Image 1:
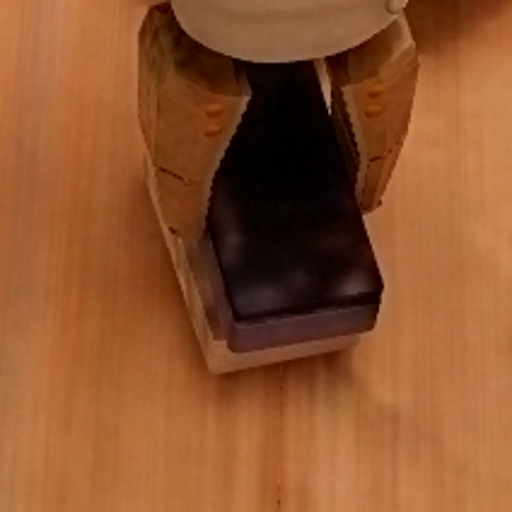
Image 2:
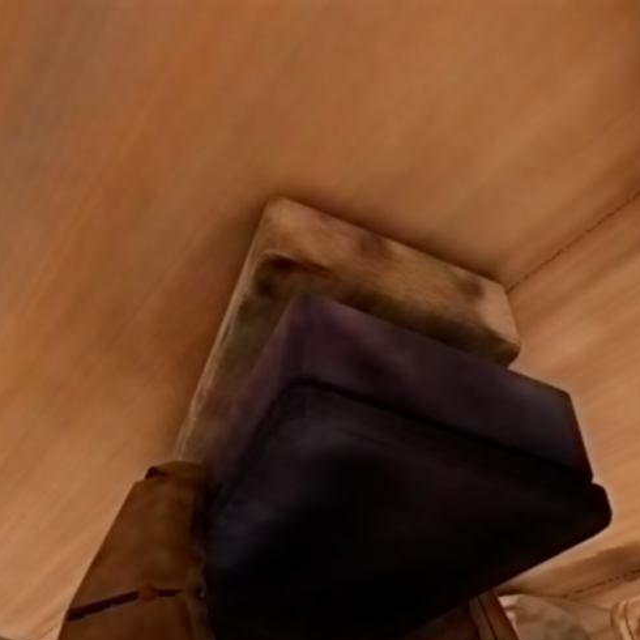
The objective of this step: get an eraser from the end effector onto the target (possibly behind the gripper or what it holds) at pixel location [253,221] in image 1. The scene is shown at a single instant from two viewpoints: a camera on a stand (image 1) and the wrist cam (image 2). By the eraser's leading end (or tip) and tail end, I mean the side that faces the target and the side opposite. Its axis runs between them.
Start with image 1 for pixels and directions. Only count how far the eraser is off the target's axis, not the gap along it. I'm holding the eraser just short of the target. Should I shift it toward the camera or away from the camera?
I should shift it away from the camera.
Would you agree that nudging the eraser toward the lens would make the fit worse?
Yes
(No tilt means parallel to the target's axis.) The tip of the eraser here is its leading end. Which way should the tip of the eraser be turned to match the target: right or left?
Right
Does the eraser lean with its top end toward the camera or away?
toward
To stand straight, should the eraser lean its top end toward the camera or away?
away
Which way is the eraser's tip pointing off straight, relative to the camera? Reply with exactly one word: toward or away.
away
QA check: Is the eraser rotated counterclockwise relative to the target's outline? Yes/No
No
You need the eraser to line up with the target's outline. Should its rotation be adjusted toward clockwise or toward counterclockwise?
It should be adjusted toward counterclockwise.
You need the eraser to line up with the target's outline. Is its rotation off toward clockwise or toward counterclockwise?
It's off toward clockwise.
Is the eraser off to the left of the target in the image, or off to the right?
It's off to the right.
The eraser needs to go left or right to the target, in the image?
Left
